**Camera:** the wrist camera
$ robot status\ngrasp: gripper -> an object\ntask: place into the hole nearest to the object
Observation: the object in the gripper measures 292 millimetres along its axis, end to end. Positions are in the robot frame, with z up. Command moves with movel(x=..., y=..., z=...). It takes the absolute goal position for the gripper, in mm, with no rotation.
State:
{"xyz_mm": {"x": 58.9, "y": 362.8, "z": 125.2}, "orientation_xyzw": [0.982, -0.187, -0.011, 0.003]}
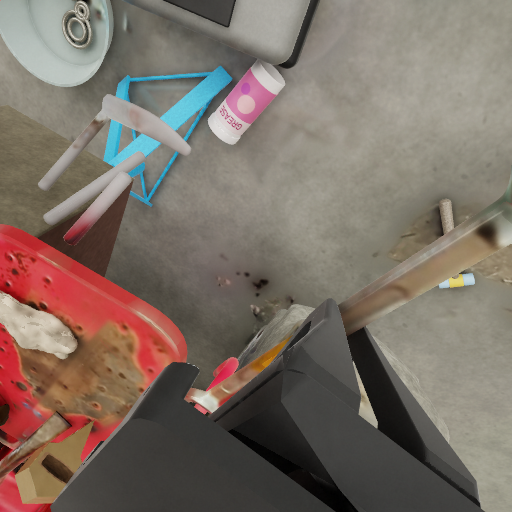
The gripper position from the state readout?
{"x": 58.9, "y": 362.8, "z": 125.2}
